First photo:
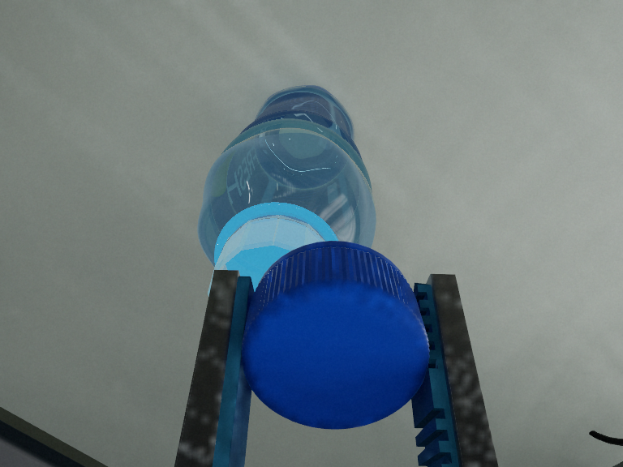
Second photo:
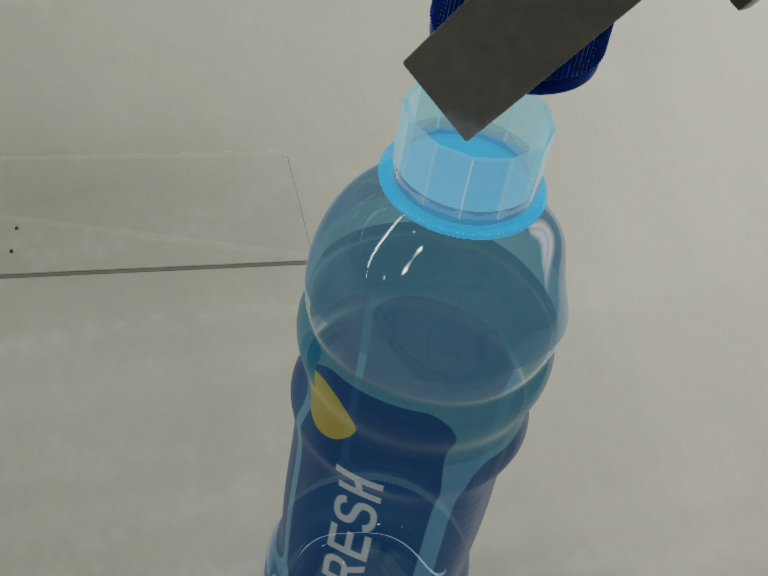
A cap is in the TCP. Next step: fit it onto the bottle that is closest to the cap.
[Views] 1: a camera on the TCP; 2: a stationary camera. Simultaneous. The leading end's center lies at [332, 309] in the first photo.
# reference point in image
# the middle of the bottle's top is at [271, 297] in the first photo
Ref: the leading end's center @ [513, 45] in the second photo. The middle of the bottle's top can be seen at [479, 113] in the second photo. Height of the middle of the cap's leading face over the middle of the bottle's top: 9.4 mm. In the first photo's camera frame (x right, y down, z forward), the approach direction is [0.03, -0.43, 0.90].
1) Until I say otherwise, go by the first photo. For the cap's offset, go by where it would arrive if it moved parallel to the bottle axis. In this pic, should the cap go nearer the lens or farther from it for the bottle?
Farther
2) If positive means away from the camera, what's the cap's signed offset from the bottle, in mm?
-4.4 mm
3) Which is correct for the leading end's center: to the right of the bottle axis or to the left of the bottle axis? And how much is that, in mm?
right, 16.6 mm
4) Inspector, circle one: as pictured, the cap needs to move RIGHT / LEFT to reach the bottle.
Left
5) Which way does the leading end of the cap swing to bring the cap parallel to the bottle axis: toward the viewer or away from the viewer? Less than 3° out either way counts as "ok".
ok
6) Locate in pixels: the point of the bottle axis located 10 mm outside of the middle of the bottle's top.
[267, 319]
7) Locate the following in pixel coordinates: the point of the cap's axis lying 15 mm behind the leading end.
[334, 349]
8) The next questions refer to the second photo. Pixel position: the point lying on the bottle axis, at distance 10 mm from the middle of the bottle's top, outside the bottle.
[488, 77]
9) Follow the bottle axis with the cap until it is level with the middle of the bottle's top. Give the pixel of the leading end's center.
[505, 78]
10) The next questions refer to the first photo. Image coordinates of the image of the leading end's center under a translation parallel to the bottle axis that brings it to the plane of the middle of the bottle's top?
[332, 289]
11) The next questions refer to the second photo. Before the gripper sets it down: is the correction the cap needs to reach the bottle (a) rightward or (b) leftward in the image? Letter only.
b
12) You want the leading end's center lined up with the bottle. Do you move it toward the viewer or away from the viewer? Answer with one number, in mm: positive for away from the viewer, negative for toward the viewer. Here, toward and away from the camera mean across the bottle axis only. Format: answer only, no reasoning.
-16.7
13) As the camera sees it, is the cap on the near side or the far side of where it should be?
the far side
